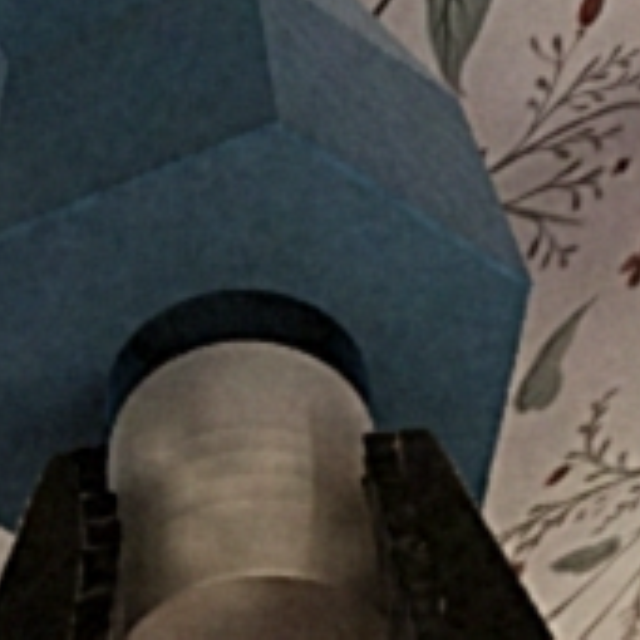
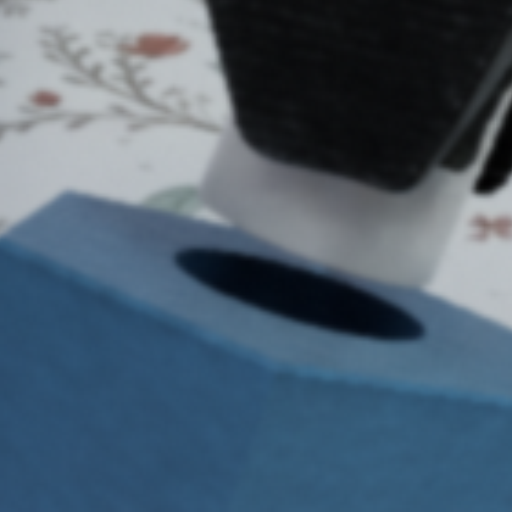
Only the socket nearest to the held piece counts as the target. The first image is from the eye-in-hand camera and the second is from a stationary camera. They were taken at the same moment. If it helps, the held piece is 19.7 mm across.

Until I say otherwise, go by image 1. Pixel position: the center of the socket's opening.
(238, 400)
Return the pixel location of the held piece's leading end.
(242, 455)
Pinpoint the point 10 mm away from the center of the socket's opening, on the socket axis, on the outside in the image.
(247, 508)
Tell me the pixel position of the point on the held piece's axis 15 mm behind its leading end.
(256, 633)
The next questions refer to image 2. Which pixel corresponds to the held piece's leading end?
(318, 238)
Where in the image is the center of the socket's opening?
(303, 294)
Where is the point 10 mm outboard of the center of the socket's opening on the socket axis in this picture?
(341, 184)
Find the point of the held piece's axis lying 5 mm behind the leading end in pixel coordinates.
(340, 184)
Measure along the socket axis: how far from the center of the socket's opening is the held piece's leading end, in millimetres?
4.9 mm
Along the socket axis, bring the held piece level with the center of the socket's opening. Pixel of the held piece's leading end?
(299, 292)
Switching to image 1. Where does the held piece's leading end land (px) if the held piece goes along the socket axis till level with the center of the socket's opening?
(238, 404)
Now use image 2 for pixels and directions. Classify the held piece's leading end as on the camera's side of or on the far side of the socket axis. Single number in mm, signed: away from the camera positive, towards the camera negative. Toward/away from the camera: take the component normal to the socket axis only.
+0.2
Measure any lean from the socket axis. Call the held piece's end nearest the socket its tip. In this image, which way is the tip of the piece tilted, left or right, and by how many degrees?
Left, 3 degrees
